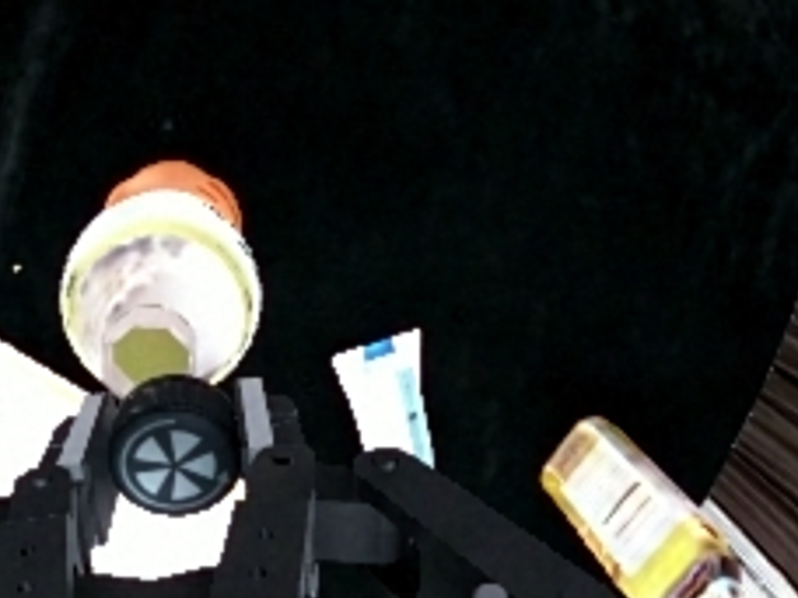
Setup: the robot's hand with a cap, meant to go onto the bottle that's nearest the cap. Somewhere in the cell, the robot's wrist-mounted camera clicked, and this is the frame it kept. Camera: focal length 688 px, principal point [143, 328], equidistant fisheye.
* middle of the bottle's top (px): [148, 367]
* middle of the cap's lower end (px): [176, 430]
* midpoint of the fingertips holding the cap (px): [176, 432]
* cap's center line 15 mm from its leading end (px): [175, 463]
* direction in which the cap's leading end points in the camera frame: [0.07, -0.37, 0.93]
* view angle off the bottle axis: 23°
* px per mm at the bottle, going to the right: 3.9
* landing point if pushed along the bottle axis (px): [177, 410]
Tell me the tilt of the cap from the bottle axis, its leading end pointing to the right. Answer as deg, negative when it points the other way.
0
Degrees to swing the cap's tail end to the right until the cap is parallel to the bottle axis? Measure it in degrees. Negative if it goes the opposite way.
0
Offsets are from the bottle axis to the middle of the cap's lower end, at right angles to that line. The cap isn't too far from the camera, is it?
Yes, it is.
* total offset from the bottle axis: 14.5 mm
